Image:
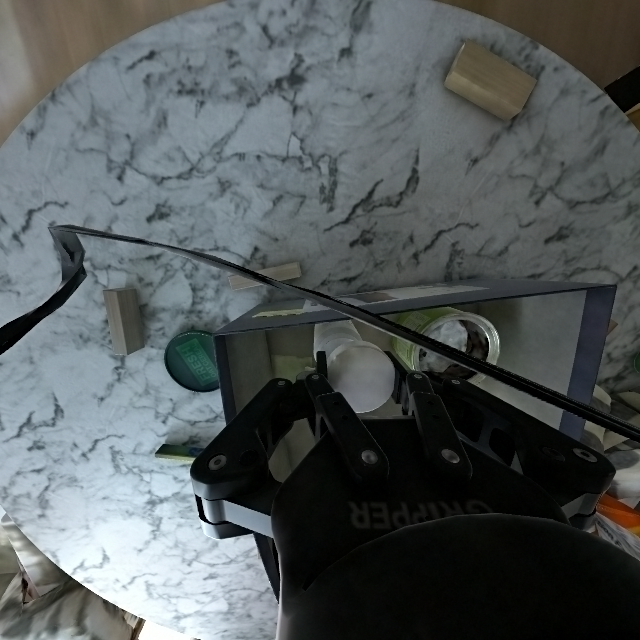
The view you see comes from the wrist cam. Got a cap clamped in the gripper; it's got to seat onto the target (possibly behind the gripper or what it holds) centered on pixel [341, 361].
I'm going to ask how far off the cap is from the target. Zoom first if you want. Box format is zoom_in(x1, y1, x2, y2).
zoom_in(300, 300, 420, 420)
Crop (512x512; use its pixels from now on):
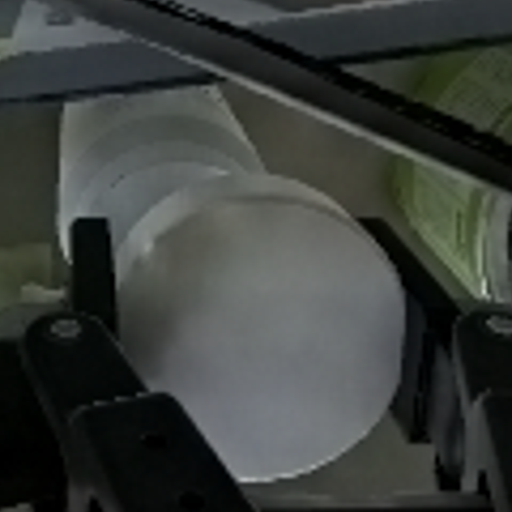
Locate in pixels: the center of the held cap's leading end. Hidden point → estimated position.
[243, 308]
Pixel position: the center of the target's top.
[178, 260]
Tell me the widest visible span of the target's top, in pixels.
213 px
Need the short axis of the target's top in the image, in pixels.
190 px
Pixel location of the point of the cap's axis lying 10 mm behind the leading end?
[256, 334]
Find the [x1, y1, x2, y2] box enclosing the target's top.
[72, 160, 283, 355]
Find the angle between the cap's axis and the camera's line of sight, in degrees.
25.9°
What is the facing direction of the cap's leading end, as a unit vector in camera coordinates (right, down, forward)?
[-0.03, -0.16, 0.99]
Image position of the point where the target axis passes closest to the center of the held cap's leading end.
[194, 323]
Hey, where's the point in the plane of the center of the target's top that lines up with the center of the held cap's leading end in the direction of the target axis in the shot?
[220, 247]
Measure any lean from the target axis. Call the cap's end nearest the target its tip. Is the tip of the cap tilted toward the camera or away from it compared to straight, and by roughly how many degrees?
Away from the camera, 5.0°
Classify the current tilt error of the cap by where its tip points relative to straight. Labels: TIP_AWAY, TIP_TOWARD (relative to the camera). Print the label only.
TIP_AWAY
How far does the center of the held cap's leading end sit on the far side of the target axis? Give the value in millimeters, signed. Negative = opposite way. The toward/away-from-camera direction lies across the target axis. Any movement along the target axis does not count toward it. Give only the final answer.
-0.2
